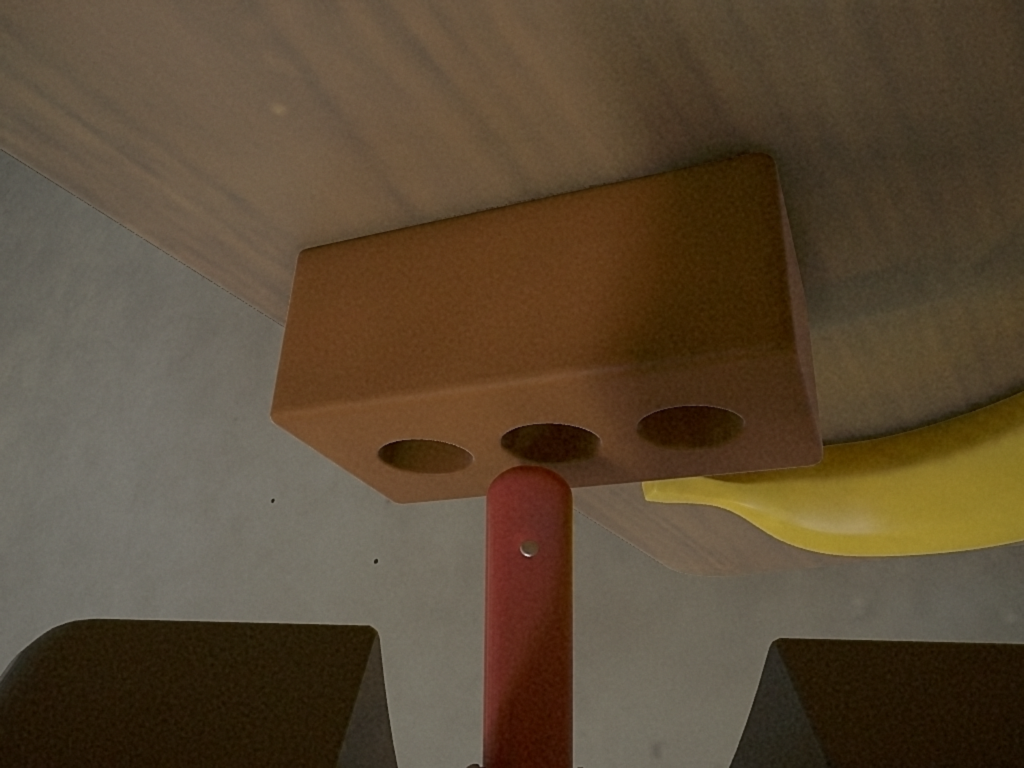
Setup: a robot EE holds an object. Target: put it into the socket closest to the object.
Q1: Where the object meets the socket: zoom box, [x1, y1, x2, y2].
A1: [250, 248, 770, 768]
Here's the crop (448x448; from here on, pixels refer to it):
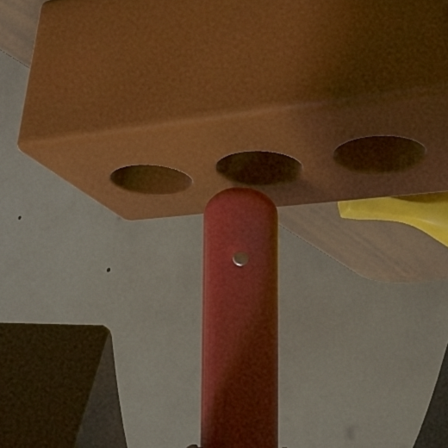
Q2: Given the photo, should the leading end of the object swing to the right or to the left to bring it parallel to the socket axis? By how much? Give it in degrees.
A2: 1° right
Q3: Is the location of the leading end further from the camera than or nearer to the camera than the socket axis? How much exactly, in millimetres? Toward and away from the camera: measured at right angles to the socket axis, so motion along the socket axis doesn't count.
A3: 0.1 mm further
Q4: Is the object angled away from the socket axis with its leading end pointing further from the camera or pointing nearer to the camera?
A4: further
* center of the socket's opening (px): (259, 168)
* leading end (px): (241, 192)
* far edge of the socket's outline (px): (258, 184)
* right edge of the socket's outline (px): (302, 169)
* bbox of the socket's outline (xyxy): [216, 151, 302, 184]
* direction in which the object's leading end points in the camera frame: [0.02, -0.86, 0.52]
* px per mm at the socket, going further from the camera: 1.7
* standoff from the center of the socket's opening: 6.0 mm
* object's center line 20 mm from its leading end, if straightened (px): (239, 279)
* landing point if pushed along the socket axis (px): (241, 168)
